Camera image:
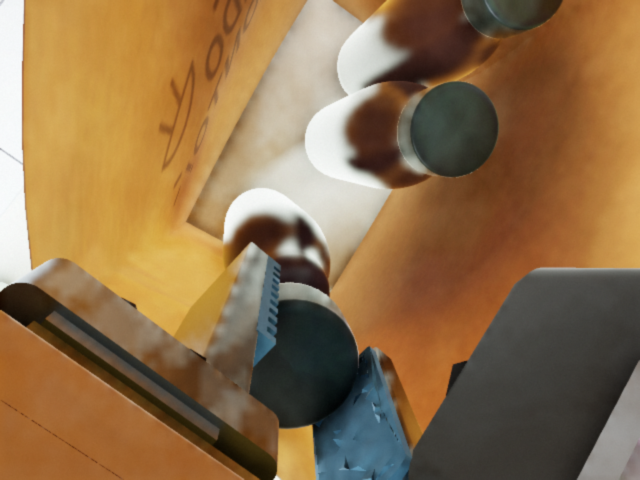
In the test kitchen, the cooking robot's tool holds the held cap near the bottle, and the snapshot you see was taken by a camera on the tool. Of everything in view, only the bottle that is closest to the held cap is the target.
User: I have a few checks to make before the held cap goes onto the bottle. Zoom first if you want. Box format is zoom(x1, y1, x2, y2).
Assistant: zoom(170, 200, 390, 420)
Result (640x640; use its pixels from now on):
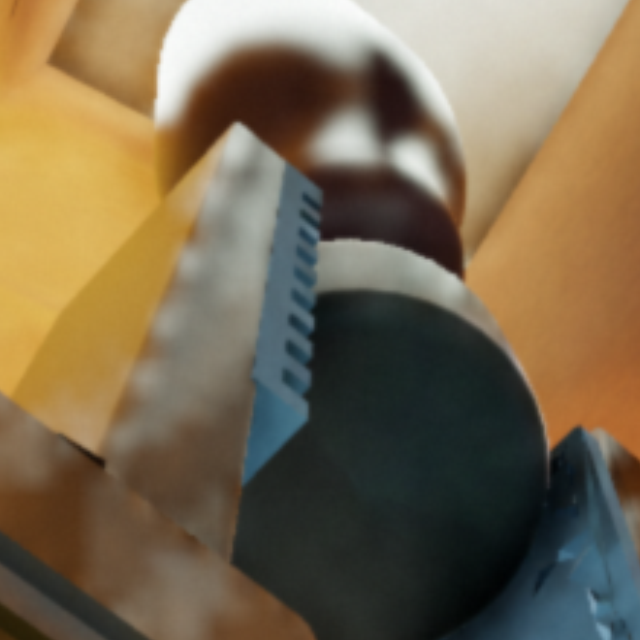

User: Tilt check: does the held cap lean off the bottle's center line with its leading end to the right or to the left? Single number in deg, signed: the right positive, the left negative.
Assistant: 3

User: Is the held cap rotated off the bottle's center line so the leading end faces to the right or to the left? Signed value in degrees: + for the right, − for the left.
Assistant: 3

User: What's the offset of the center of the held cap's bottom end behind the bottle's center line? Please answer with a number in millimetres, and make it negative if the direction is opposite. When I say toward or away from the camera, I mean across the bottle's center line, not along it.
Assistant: -3.2
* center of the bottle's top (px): (363, 287)
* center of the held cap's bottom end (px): (341, 410)
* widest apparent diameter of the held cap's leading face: 361 px
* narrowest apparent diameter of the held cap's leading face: 333 px
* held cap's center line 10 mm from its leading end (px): (349, 460)
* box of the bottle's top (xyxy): [271, 197, 452, 374]
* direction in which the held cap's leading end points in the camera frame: [-0.13, -0.20, 0.97]
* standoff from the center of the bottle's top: 38.4 mm
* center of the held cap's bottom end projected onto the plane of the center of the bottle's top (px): (302, 282)
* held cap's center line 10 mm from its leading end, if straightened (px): (356, 458)
